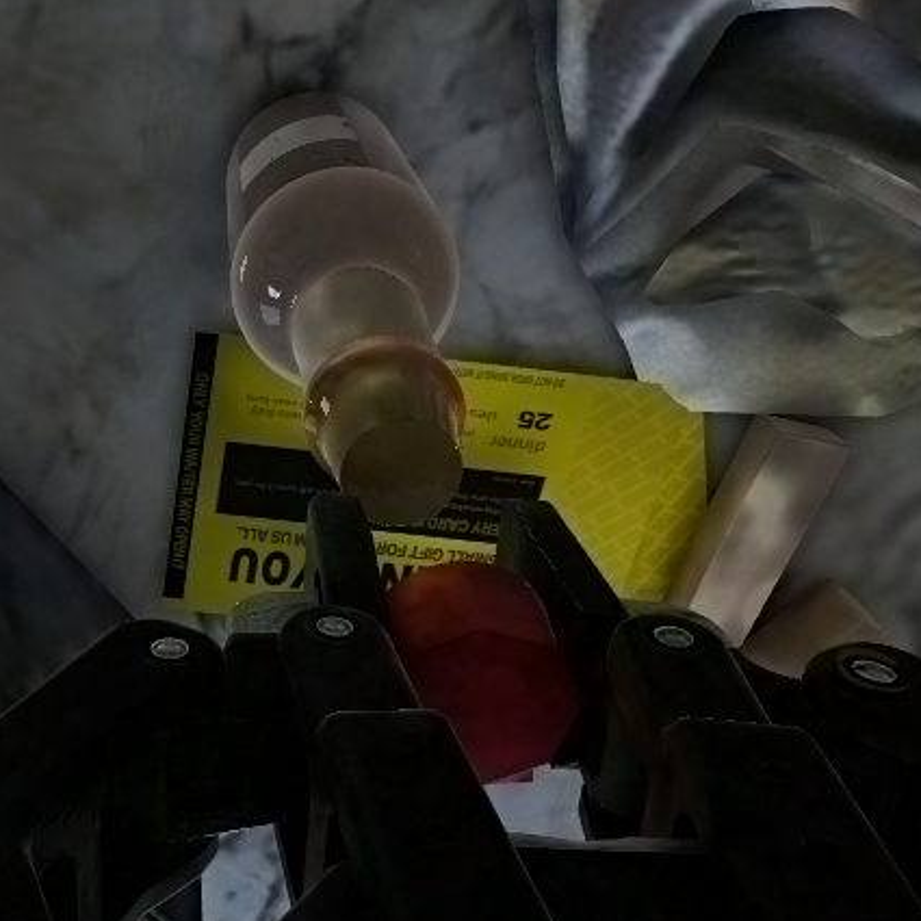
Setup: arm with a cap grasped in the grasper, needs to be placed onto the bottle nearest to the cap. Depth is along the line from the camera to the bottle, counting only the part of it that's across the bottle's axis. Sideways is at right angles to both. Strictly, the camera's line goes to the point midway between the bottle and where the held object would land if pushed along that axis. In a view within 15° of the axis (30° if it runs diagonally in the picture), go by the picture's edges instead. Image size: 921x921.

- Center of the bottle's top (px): (401, 474)
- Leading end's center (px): (455, 637)
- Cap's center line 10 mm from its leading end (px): (471, 687)
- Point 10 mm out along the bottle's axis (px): (411, 508)
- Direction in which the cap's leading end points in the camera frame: [0.04, -0.48, 0.88]
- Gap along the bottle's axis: 0.029 m
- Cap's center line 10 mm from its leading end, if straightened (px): (470, 687)
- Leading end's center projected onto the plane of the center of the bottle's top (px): (419, 521)

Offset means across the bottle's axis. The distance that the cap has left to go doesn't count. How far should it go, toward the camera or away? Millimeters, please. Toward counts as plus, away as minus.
+9 mm

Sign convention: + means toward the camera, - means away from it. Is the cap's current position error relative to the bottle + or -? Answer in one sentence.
The error is -.

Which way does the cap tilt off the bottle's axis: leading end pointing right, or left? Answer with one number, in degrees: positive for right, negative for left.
0
